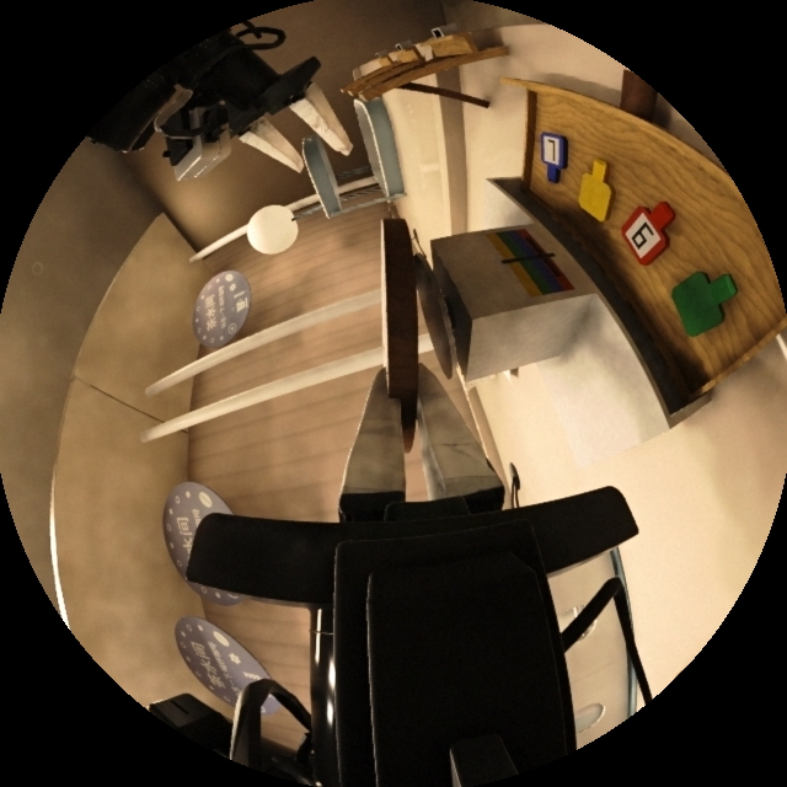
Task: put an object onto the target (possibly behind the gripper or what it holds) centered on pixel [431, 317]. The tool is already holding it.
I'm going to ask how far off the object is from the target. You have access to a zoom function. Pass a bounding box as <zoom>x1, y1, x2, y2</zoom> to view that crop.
<zoom>210, 210, 530, 530</zoom>
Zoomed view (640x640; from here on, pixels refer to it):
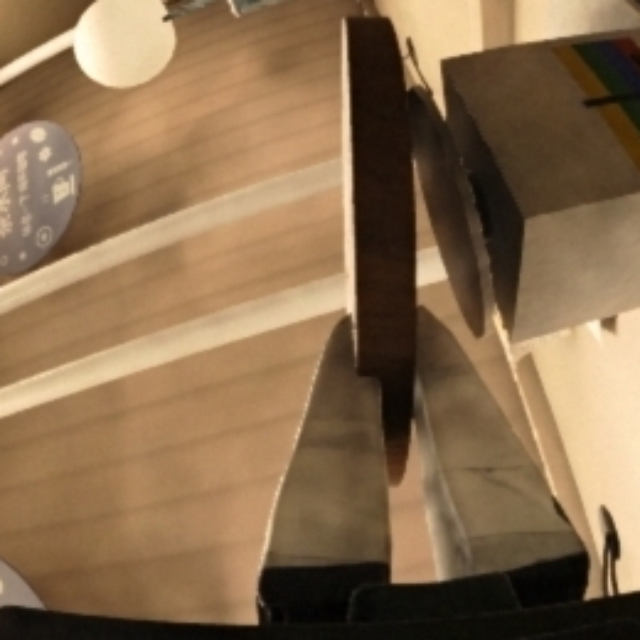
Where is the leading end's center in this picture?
(385, 251)
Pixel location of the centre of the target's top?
(442, 214)
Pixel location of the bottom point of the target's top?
(475, 338)
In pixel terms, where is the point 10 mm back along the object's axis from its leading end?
(351, 252)
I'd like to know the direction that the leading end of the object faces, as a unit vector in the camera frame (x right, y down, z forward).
[1.00, -0.03, 0.04]
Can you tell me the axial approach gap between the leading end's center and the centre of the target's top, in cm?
1.9 cm
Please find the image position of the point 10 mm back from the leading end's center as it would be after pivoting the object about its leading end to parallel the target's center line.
(352, 261)
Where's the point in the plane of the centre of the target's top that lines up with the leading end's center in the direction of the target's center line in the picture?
(447, 234)
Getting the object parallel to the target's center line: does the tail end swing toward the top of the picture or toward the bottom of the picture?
Down
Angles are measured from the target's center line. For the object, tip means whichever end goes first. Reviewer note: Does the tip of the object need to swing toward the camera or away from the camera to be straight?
The tip needs to swing 4° toward the camera.
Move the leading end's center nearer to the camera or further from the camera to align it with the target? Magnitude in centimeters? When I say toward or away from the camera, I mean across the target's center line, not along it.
Unclear from this view: somewhere between 1.9 cm nearer and 0.4 cm further. I'd look again from closer, or from another side.
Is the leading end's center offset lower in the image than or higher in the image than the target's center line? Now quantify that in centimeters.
Lower, 0.6 cm
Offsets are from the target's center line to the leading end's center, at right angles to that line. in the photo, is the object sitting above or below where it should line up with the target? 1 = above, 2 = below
2
